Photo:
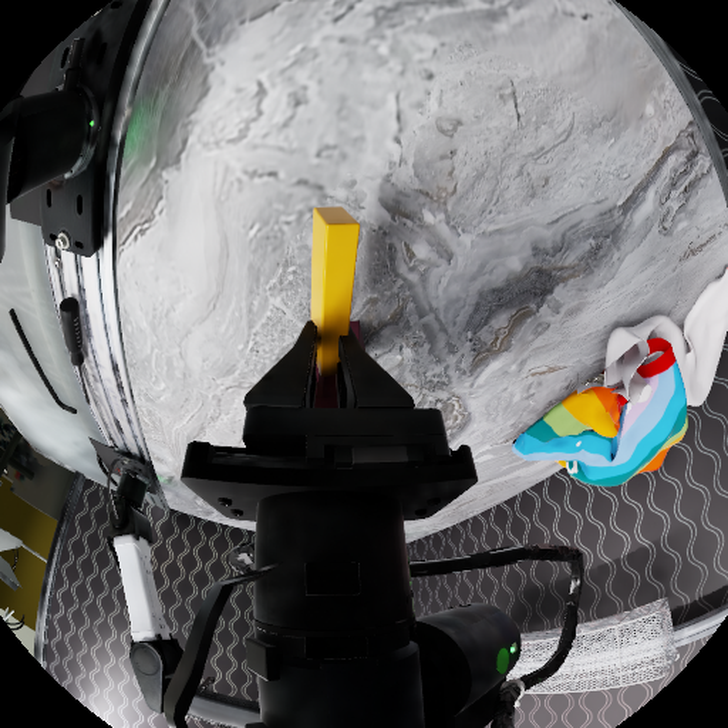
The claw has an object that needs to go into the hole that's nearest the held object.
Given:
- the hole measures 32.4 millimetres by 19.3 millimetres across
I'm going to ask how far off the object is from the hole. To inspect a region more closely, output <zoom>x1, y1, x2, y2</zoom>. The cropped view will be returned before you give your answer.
<zoom>240, 220, 480, 460</zoom>
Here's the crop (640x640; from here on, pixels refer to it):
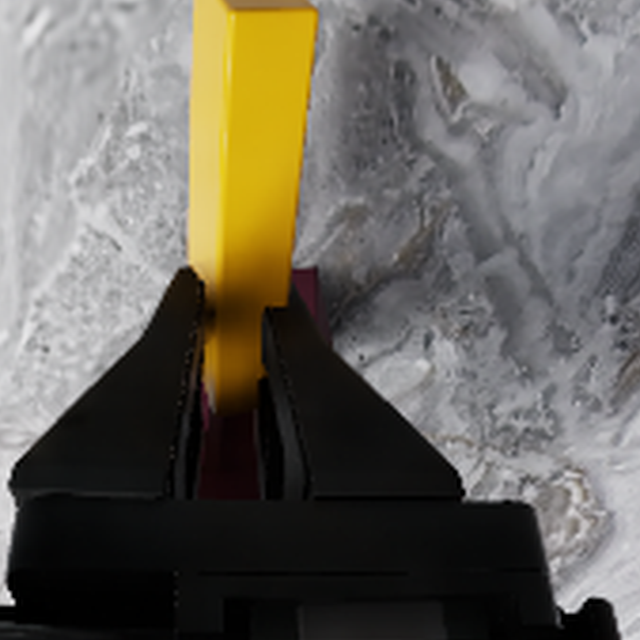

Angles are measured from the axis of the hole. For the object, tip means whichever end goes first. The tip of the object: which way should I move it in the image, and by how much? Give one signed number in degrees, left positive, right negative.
-15°

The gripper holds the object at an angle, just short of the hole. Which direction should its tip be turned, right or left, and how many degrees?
Right, 15 degrees

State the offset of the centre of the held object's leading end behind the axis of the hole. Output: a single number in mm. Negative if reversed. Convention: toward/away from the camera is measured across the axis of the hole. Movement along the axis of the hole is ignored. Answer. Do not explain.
0.5

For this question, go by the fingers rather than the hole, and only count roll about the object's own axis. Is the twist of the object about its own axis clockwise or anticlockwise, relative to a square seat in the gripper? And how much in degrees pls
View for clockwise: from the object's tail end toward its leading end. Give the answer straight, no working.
15° anticlockwise

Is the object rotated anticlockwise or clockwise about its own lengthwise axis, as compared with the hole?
Anticlockwise

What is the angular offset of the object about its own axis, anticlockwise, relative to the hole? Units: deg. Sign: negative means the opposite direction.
18
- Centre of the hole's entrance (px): [245, 418]
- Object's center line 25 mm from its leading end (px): [235, 284]
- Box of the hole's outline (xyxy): [201, 366, 286, 475]
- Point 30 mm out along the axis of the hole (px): [213, 324]
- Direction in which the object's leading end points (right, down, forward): [-0.11, 0.71, 0.70]
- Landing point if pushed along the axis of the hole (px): [247, 416]
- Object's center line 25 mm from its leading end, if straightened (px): [203, 285]
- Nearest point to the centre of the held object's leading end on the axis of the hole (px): [230, 373]
